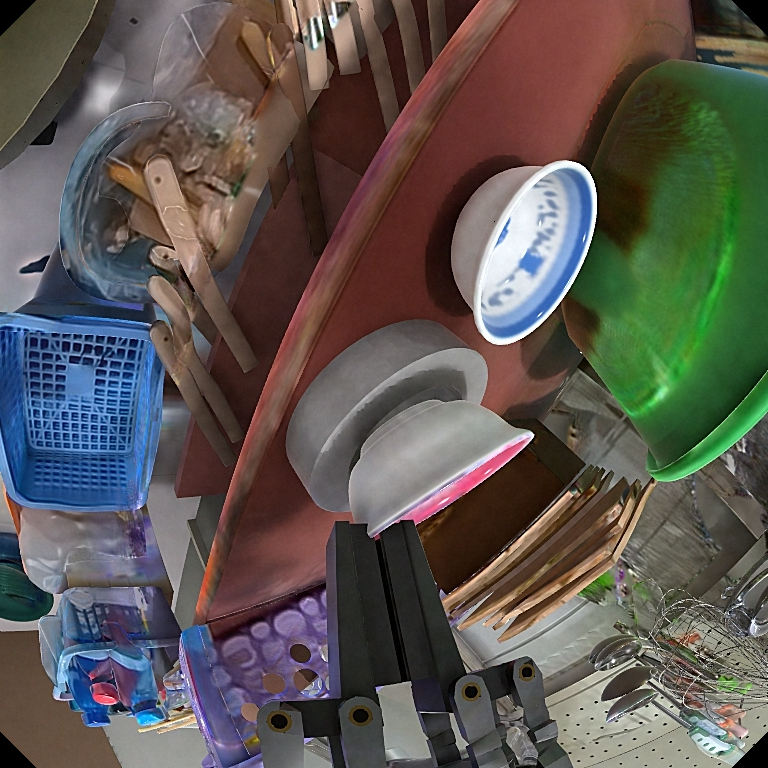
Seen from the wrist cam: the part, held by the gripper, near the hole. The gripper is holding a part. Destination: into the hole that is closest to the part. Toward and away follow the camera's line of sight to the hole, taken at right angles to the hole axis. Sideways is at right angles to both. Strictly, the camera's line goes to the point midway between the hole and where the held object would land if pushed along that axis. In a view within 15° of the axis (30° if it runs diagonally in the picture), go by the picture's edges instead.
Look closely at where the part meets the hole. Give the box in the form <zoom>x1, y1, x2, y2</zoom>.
<zoom>110, 200, 490, 580</zoom>
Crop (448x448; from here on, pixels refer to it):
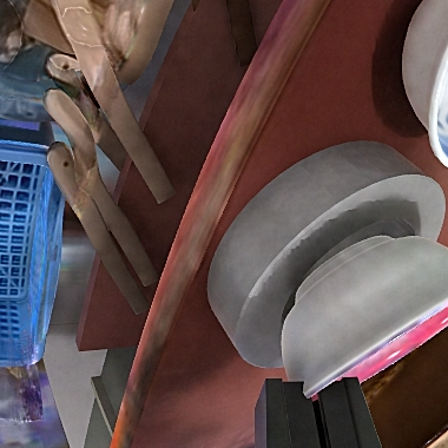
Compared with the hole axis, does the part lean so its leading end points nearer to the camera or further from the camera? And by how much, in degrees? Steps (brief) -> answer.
If it were straight, the part would be seen about 64° from end-on
It's seen about 73° from end-on
Its rear end leans 73 - 64 = 9° further from the camera, so its leading end points nearer to the camera
=> 9° nearer
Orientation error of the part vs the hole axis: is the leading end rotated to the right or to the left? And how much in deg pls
8° right
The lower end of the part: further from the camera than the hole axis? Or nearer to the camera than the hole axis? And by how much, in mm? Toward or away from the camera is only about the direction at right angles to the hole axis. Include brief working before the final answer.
Leading end at [345, 271], hole at [352, 284]
Gap along the axis ≈ 7.4 mm
Pushed straight in, it lands at [333, 258]
Its miss has a component of 32.7 px nearer to the camera
Scale that way ≈ 1.07 px/mm
Offset = 32.7 / 1.07 = 30.6 mm
=> 30.6 mm nearer
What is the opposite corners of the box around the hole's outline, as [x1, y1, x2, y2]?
[281, 218, 415, 341]
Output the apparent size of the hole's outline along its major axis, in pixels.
168
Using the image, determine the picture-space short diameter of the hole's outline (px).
69
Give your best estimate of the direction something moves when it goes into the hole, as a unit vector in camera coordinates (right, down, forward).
[-0.57, -0.61, 0.55]
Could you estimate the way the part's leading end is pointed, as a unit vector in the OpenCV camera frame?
[-0.50, -0.75, 0.42]
